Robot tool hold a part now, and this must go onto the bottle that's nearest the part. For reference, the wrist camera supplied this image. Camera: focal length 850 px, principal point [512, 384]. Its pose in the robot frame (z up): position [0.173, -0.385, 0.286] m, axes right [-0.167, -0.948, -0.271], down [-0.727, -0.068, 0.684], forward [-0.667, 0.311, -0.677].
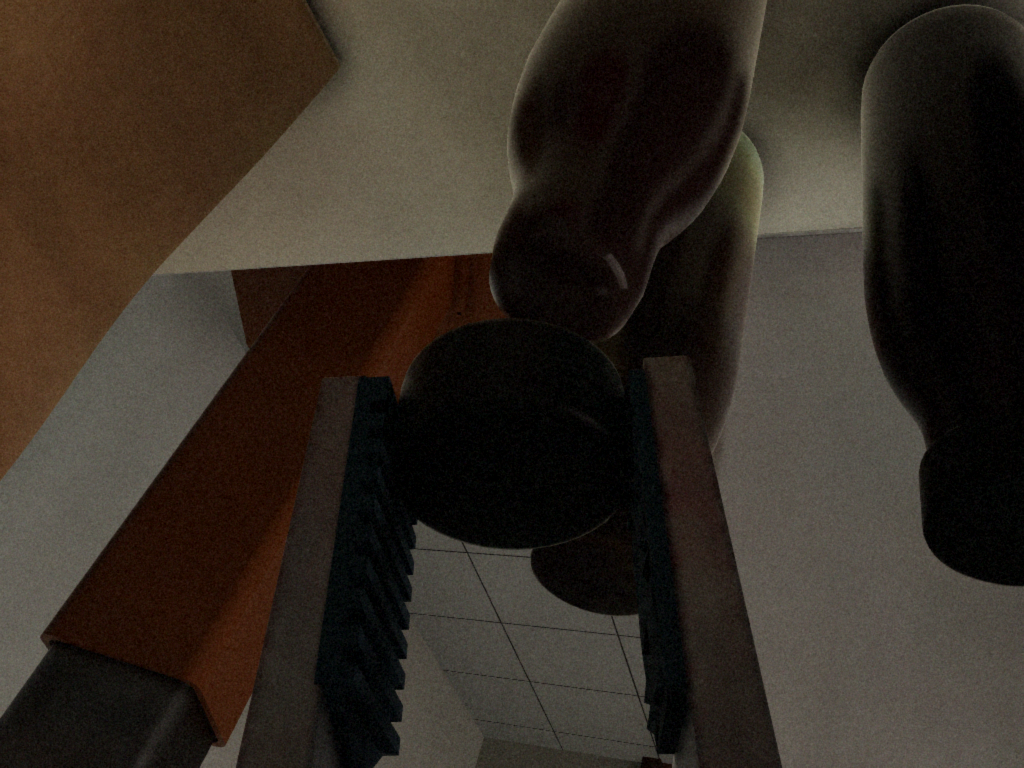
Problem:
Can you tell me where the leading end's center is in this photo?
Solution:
[513, 400]
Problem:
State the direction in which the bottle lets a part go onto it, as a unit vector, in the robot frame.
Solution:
[0.00, 0.00, -1.00]
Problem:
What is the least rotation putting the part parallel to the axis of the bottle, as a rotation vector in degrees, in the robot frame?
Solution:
[-14, 2, 0]
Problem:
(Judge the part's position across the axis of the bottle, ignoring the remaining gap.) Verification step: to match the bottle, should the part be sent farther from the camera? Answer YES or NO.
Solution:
YES
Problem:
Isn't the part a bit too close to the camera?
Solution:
Yes
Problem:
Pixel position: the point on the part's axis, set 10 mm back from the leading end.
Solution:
[510, 454]
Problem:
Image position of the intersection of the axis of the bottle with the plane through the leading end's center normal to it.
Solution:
[512, 413]
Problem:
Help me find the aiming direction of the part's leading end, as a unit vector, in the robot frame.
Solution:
[0.03, 0.24, -0.97]
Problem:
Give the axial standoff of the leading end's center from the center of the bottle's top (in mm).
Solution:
26.9
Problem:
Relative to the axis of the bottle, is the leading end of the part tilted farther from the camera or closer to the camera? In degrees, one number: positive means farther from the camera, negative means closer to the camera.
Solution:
4
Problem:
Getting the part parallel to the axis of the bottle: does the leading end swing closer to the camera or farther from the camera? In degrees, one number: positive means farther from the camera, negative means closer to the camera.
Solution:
-4
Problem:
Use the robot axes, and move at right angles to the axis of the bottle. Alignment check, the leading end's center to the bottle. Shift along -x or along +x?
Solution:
-x
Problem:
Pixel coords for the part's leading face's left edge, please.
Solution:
[403, 377]
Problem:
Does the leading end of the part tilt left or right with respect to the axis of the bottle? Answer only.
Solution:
Left
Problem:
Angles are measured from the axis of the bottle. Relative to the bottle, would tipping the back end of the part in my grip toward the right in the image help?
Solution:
No
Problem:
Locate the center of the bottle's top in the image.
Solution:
[556, 298]
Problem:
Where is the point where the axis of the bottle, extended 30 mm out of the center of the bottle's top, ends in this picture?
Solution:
[506, 429]
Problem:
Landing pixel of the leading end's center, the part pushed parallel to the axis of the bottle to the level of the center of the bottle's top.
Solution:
[557, 285]
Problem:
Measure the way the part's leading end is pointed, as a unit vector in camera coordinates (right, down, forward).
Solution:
[0.03, -0.70, 0.71]
